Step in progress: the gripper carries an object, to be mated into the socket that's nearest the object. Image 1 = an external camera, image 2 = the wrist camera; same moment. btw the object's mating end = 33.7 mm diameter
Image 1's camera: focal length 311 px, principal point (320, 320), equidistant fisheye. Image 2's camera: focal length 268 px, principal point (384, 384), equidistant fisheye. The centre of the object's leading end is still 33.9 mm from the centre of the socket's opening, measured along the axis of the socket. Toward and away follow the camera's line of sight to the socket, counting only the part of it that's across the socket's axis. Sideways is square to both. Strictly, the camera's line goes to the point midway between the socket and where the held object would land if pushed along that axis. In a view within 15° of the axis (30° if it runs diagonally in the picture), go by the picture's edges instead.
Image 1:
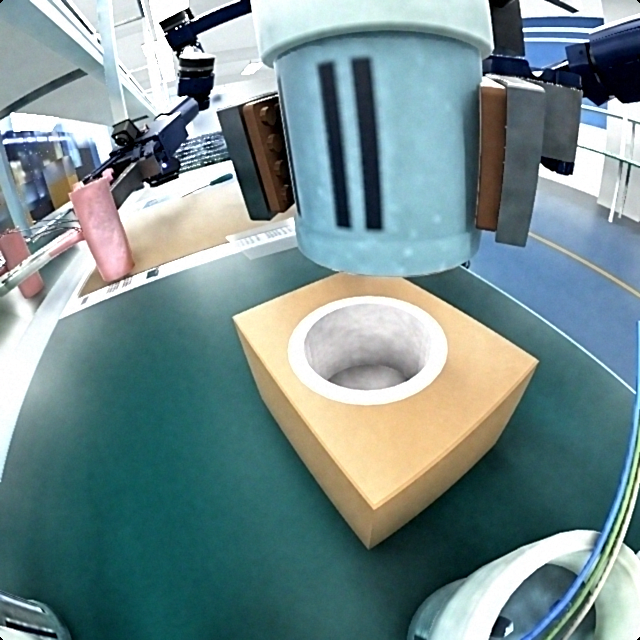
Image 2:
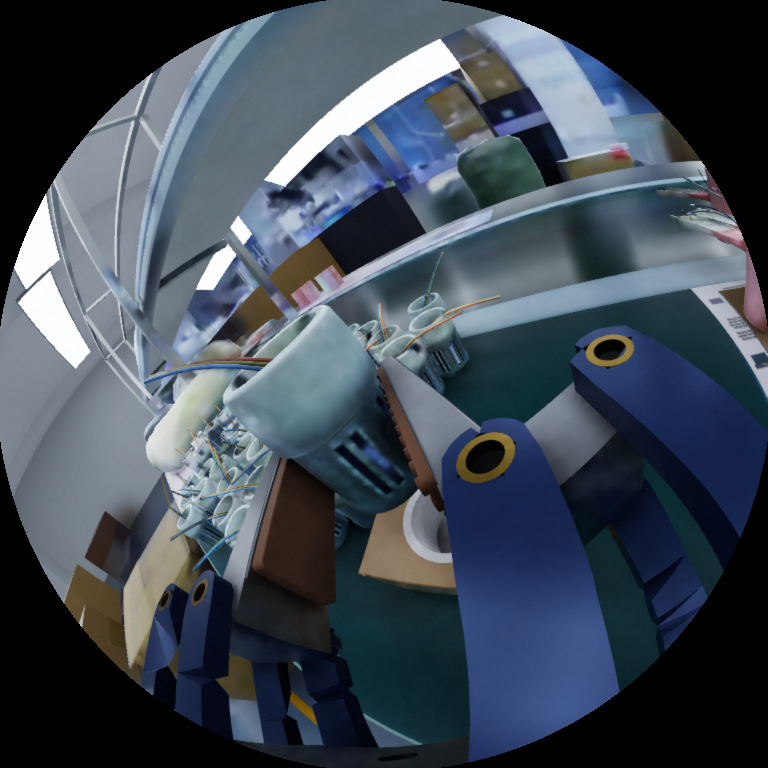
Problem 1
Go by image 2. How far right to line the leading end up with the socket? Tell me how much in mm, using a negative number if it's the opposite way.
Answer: +5
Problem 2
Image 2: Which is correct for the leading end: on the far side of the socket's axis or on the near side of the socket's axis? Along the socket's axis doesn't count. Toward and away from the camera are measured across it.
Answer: far side
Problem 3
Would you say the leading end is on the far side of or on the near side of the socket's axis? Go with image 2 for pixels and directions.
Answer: far side
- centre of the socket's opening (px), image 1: (367, 340)
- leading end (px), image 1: (388, 233)
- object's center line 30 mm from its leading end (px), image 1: (378, 67)
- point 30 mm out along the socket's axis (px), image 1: (364, 235)
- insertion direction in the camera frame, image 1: [0.11, 0.79, 0.60]
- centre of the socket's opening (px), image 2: (450, 511)
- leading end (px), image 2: (385, 468)
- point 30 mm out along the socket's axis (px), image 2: (416, 477)
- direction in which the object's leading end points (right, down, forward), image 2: [0.53, 0.70, 0.48]
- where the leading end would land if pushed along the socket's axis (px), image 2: (428, 507)
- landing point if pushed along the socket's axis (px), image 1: (386, 364)
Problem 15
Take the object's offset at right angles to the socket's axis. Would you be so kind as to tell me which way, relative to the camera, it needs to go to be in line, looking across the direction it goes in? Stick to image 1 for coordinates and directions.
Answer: Away from the camera
